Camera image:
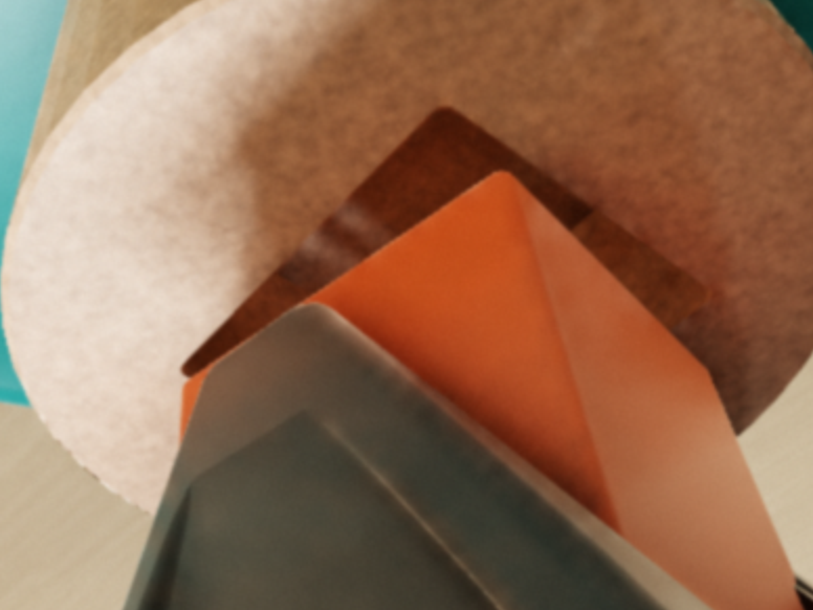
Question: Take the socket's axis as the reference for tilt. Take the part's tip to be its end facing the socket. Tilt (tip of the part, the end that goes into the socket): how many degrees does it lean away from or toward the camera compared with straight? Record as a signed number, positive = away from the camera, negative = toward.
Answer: -1.9°
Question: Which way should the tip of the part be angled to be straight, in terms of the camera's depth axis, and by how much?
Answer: Away from the camera, 1.9°
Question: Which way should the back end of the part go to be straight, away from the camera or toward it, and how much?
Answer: Toward the camera, 1.9 degrees.
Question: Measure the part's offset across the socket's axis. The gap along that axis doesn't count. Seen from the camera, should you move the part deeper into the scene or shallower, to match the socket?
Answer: Shallower
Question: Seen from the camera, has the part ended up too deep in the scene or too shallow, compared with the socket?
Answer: Too deep
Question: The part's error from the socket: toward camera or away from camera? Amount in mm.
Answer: Away from camera, 2 mm.
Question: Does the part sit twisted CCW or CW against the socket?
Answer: It sits twisted 9.4° CW.
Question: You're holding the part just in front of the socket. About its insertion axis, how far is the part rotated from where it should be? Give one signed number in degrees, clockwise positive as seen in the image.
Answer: +9.4°
